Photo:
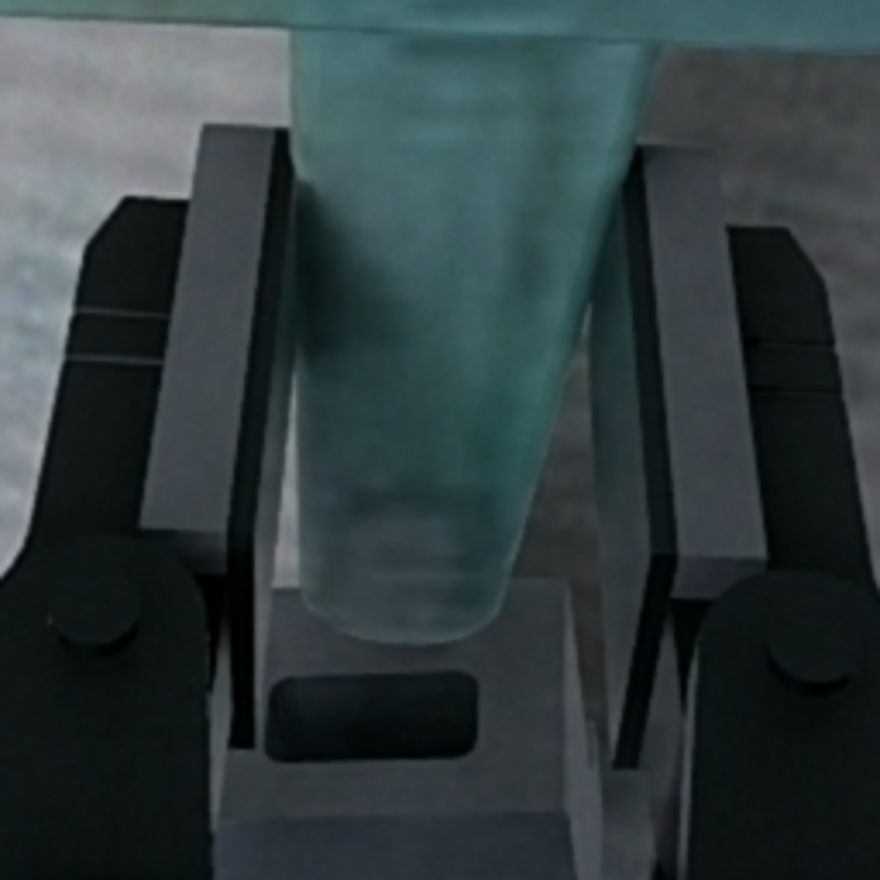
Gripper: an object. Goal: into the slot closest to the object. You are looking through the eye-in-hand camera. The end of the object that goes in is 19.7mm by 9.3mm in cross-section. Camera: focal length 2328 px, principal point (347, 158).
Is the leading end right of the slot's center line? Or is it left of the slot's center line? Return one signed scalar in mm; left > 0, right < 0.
-4.5
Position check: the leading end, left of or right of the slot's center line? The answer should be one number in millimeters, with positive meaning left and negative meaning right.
-4.5
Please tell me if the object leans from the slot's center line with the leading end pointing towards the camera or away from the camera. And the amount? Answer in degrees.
Away, 13°
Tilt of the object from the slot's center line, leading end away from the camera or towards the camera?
Away
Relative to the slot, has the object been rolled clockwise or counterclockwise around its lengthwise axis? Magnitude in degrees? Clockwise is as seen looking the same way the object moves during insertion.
Counterclockwise, 1°
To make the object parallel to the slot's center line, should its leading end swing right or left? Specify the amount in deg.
Right, 8°
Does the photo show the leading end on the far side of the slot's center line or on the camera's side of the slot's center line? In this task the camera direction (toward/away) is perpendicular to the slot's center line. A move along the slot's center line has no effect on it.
Camera's side
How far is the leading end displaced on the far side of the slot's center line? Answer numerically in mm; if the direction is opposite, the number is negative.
-4.9
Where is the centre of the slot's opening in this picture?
(371, 716)
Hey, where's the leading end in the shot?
(399, 604)
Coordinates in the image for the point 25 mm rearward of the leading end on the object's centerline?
(418, 453)
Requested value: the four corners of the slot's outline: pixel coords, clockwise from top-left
(270, 677), (479, 670), (477, 757), (260, 763)
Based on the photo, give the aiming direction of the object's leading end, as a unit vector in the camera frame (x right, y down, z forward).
[-0.04, 0.64, 0.77]
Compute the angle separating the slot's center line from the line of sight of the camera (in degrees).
39°
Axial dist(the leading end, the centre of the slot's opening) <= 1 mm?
No
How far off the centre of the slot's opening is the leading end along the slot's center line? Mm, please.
20.7 mm
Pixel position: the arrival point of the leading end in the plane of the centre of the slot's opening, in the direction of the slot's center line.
(426, 748)
